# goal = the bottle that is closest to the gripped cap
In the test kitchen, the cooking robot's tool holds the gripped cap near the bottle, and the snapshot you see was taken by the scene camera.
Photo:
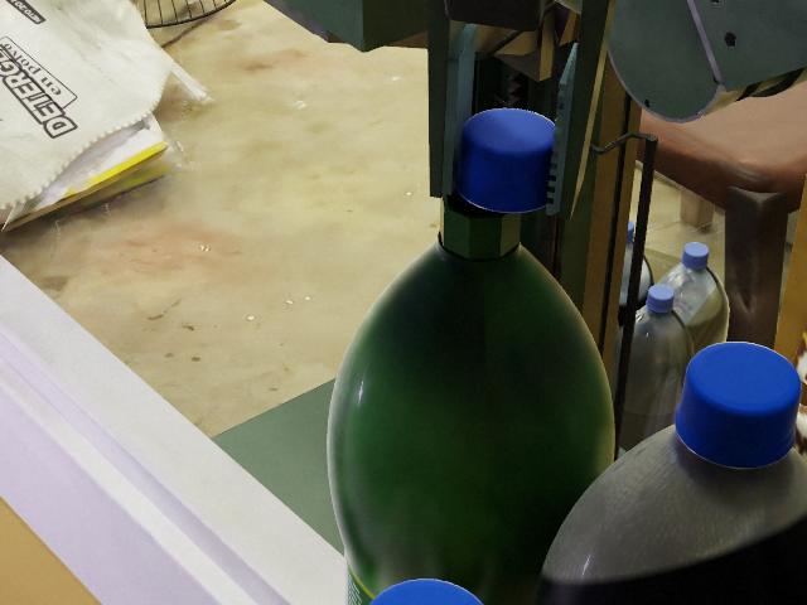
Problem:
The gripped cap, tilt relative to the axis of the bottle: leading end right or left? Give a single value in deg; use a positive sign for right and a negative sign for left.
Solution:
-1.3
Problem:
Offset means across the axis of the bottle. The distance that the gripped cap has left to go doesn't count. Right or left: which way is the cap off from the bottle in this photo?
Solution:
It's off to the right.
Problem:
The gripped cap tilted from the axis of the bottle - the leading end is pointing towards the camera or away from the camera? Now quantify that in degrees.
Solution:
0.9 degrees towards
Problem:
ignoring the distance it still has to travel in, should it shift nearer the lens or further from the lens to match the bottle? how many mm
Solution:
further from the lens, 1.8 mm
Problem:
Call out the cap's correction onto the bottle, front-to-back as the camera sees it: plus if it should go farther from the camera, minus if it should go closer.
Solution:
+1.8 mm
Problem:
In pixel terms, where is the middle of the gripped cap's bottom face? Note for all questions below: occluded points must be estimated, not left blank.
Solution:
(507, 184)
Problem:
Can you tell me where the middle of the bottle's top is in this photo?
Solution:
(481, 195)
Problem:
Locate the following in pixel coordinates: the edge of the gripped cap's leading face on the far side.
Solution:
(508, 156)
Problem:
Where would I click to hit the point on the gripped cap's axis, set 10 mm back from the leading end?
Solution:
(509, 155)
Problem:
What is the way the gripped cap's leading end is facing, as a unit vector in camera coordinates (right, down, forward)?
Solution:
[-0.03, 0.80, 0.60]
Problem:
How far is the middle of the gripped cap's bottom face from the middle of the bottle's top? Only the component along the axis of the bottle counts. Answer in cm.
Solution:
0.59 cm
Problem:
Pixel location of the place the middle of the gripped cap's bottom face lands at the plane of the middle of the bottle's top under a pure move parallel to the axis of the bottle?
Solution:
(506, 200)
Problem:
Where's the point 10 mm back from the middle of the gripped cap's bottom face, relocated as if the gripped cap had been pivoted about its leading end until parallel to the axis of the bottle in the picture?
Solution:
(508, 155)
